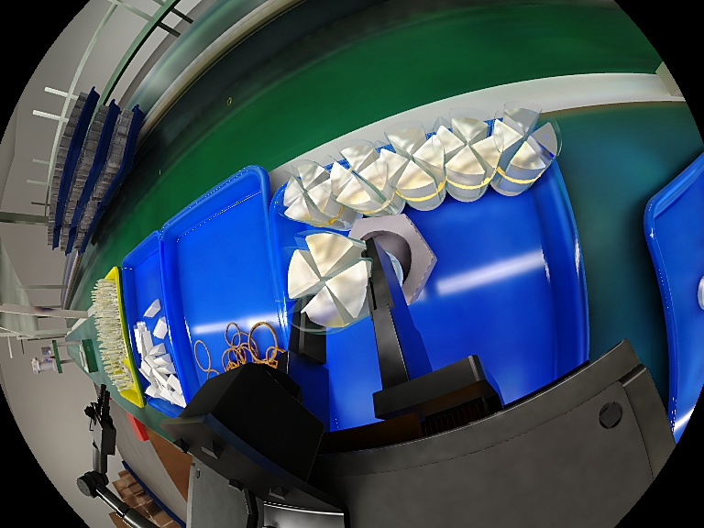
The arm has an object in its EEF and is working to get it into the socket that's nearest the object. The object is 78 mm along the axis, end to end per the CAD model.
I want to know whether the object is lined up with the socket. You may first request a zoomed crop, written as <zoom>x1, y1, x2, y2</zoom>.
<zoom>240, 190, 420, 370</zoom>
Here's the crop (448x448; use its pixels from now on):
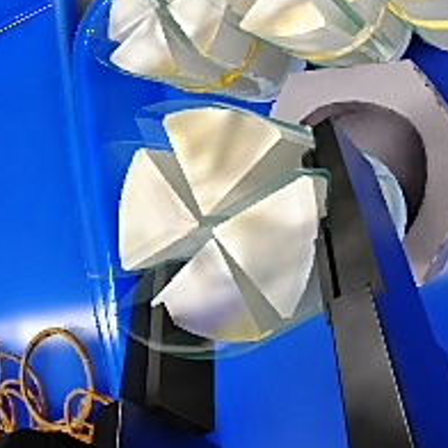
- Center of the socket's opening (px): (352, 175)
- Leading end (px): (340, 215)
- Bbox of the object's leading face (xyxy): [278, 148, 406, 283]
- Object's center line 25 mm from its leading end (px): (305, 219)
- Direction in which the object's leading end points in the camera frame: [0.41, 0.02, 0.91]
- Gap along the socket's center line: 8.1 mm
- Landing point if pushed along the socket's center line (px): (349, 215)
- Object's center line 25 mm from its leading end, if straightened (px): (308, 218)
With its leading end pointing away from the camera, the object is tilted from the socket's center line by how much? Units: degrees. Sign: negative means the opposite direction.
-1
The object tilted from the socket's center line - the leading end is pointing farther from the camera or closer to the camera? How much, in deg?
1° closer
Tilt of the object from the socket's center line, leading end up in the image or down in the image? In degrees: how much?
0°
